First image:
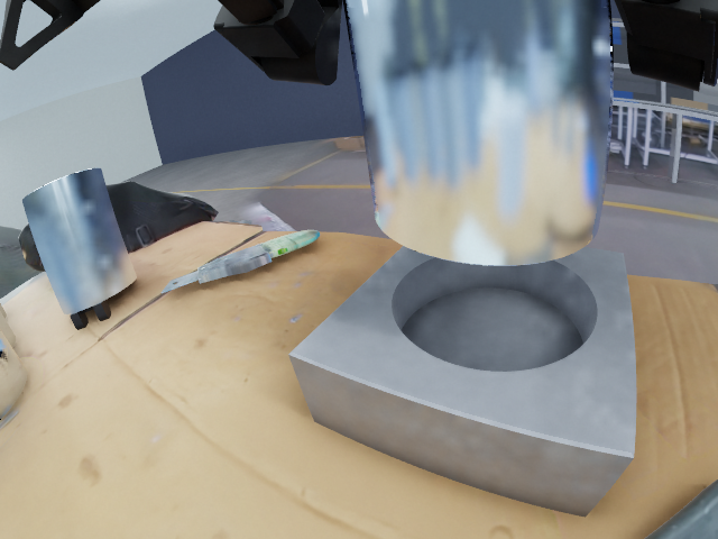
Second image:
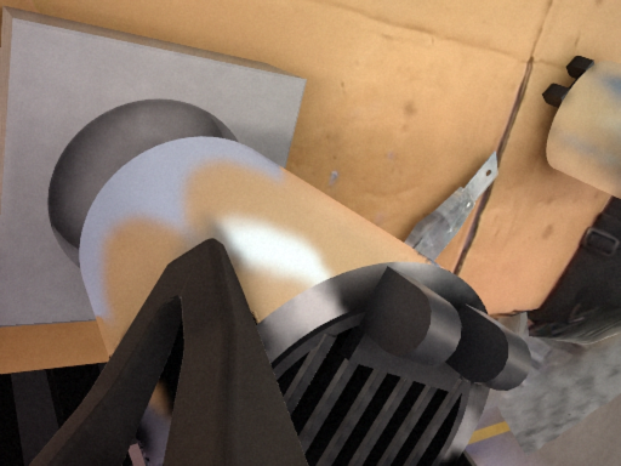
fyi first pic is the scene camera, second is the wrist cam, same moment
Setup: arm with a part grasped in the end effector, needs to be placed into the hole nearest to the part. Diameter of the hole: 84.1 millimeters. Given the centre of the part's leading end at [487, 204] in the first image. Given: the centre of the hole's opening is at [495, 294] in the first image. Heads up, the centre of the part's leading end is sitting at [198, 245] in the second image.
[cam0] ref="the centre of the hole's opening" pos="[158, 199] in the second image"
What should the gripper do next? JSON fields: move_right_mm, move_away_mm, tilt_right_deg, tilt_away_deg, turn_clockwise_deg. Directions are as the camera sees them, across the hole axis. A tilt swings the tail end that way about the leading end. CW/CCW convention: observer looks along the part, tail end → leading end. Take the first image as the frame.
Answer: {"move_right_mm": 4.1, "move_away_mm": -5.2, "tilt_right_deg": -2, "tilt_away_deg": 3, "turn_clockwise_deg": 0}

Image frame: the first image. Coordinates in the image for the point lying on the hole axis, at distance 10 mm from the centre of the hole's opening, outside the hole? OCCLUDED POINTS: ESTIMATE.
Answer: [496, 273]

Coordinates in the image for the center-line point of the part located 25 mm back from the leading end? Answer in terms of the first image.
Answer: [487, 137]

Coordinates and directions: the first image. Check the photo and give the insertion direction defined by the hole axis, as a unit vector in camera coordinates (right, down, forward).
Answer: [0.15, 0.87, 0.47]

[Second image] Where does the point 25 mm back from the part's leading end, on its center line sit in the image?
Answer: [221, 274]

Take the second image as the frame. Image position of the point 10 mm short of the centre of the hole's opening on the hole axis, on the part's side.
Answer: [165, 209]

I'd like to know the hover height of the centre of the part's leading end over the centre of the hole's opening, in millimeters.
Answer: 36

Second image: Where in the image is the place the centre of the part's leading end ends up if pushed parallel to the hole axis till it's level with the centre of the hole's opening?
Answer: [168, 209]

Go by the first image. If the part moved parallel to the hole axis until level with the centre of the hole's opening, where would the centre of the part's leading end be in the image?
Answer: [486, 287]
